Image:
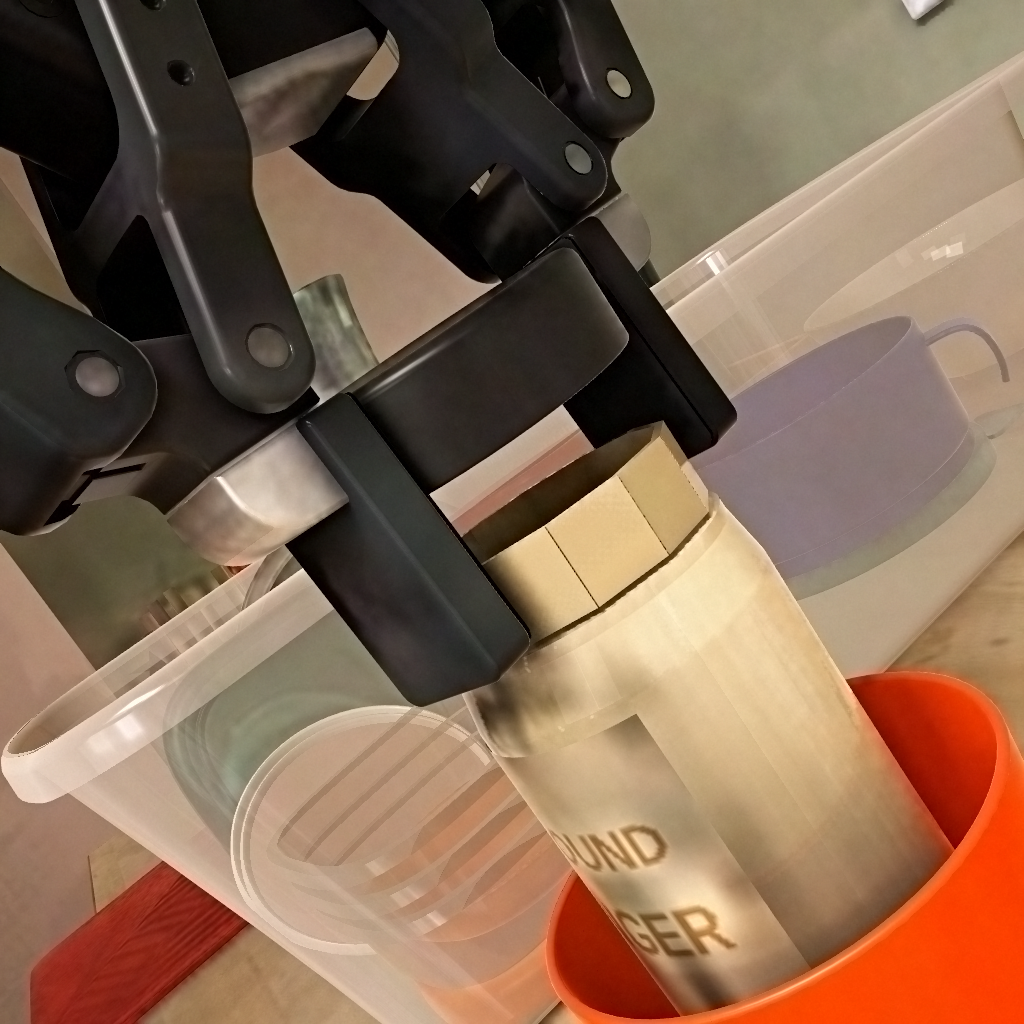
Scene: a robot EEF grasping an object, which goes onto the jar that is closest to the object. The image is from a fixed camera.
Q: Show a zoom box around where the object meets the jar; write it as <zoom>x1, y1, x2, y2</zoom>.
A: <zoom>280, 200, 910, 830</zoom>
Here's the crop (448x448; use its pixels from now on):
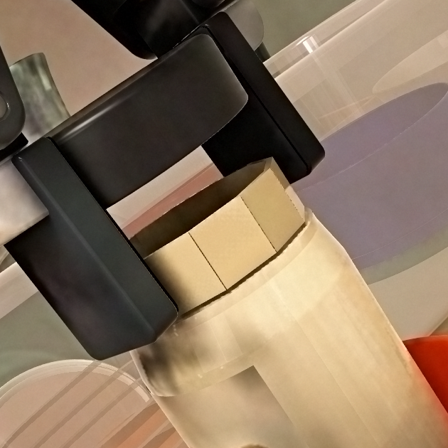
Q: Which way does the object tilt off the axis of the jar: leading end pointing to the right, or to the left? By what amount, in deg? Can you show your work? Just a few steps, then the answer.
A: Leading end at (143, 167)
10 mm back along its center line: (113, 124)
If it were straight, that would be at (114, 124)
The difference has a component of 0.6 px to the left
At about 5.22 px/mm, that's 0.6 / 5.22 = 0.1 mm
Its upper end leans asin(0.1 / 10) = 1° that way, so its leading end points to the right
So: 1° right
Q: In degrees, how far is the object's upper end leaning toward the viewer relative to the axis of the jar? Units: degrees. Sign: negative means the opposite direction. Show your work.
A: If it were straight, the object would be seen about 87° from end-on
It's seen about 84° from end-on
Its upper end leans 87 - 84 = 3° toward the viewer, so its leading end points away from the viewer
So: 3
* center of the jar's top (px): (179, 218)
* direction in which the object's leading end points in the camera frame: [0.56, 0.81, 0.18]
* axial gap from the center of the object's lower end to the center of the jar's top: 12.0 mm
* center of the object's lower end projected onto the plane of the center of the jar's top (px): (177, 218)
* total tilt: 3°
